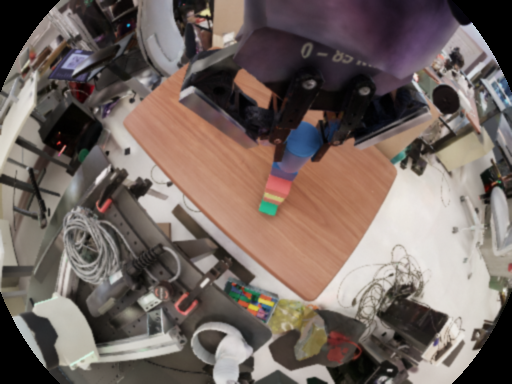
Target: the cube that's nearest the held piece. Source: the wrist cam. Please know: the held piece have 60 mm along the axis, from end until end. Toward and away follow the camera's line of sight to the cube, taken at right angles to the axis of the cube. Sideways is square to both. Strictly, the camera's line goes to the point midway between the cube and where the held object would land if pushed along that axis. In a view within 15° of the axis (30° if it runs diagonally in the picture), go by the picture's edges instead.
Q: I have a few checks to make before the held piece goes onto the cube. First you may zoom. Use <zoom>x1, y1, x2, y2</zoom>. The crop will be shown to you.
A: <zoom>230, 100, 330, 200</zoom>
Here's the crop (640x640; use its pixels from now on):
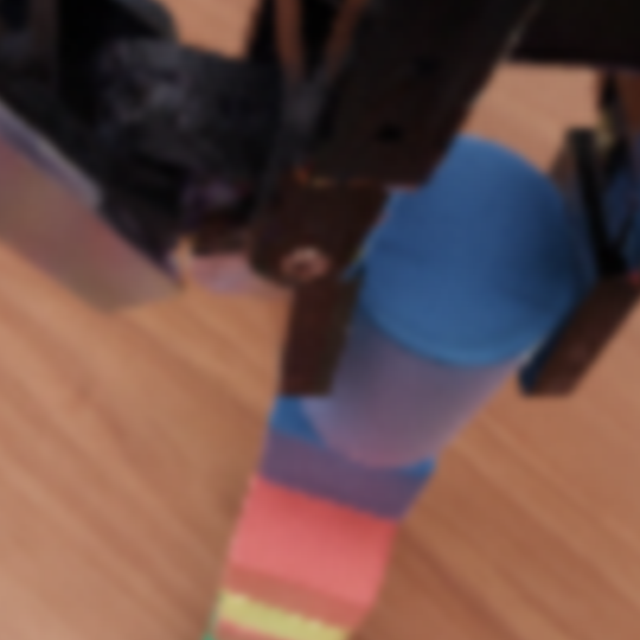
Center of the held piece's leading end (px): (386, 379)
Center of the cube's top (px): (373, 375)
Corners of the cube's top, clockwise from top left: (313, 278), (474, 329), (434, 479), (265, 425)
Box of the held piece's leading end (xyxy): [296, 294, 473, 468]
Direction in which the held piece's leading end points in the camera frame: [0.02, 0.09, 1.00]
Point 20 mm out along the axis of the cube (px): (392, 327)
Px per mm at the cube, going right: 5.8
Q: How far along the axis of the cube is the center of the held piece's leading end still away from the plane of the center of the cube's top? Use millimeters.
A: Hard to tell at this size: roughly 0 to 16 mm. A closer look would help.
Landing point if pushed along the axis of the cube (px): (378, 396)
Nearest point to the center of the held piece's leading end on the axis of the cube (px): (380, 357)
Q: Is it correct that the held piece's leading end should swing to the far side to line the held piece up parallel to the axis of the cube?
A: No
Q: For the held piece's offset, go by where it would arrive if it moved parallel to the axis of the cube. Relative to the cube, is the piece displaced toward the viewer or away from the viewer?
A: Toward the viewer
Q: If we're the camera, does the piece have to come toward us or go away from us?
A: away from us
